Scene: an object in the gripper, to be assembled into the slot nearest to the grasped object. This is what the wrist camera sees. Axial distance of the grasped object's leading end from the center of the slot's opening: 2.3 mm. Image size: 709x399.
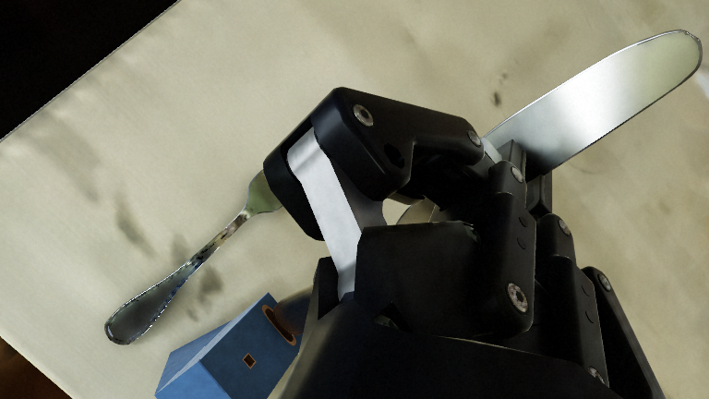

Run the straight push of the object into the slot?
Not yet. Tilt the object's tail end 22.0° away from the camera, pivoting on its leading end. Then push it straight in.
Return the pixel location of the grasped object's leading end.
(281, 324)
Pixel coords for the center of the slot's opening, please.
(279, 325)
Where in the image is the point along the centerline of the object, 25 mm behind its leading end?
(301, 310)
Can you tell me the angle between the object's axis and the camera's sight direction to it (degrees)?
31.1°
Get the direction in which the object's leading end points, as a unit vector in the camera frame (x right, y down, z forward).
[-0.54, 0.48, 0.69]
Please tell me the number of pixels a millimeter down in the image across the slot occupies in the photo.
1.7
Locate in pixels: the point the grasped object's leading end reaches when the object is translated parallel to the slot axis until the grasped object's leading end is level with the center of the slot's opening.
(279, 325)
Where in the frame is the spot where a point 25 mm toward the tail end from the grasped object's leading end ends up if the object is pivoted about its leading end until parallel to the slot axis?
(310, 303)
